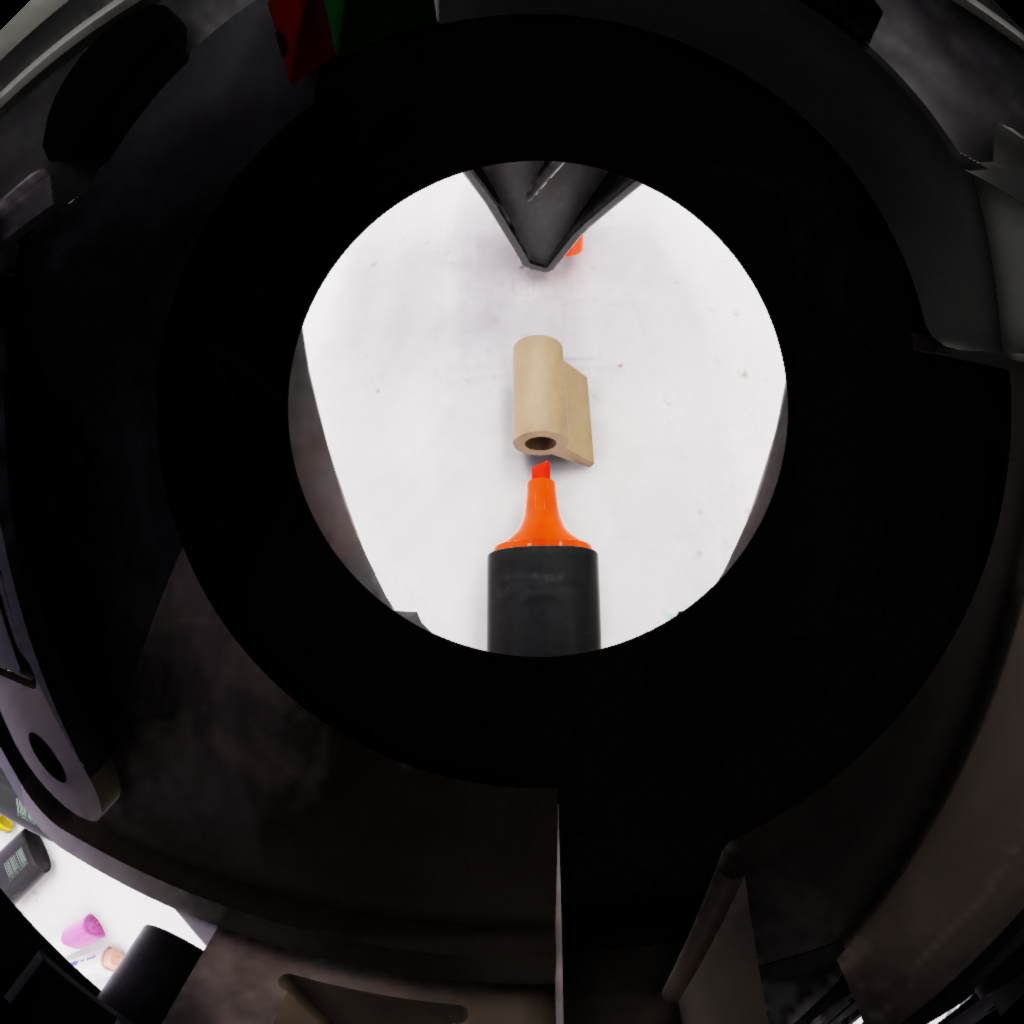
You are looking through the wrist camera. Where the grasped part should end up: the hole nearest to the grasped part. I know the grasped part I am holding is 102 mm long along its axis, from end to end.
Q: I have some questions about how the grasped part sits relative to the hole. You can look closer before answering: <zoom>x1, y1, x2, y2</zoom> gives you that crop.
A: <zoom>460, 350, 650, 540</zoom>
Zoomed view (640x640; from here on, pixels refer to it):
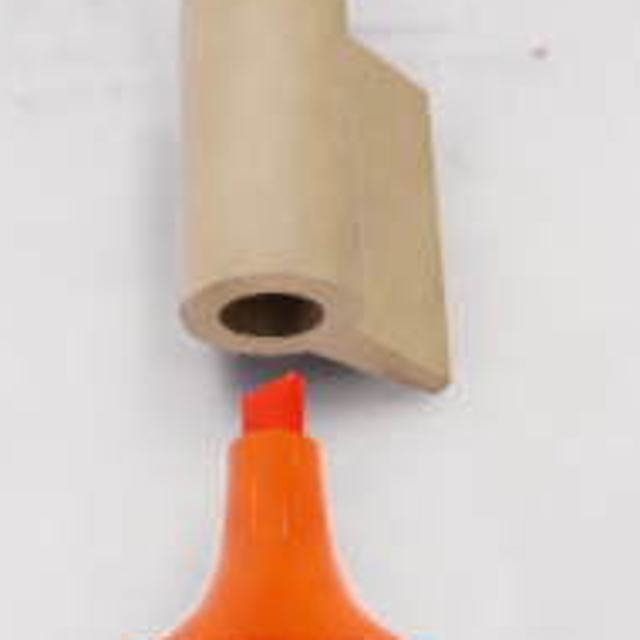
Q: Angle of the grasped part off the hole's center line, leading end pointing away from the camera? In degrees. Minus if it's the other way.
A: 6
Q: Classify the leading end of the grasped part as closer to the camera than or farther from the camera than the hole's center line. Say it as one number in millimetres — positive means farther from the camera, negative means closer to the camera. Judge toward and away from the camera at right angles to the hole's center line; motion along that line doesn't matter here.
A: -6.4
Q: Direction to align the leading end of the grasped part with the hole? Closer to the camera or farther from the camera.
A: farther
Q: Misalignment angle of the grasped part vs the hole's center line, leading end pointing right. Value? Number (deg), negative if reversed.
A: 0
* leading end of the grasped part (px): (274, 378)
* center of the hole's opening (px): (271, 315)
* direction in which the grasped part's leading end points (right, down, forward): [0.01, -0.91, 0.42]
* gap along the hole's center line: 9.0 mm
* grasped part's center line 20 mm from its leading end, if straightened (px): (279, 614)
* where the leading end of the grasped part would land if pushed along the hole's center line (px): (271, 282)
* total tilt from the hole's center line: 6 degrees
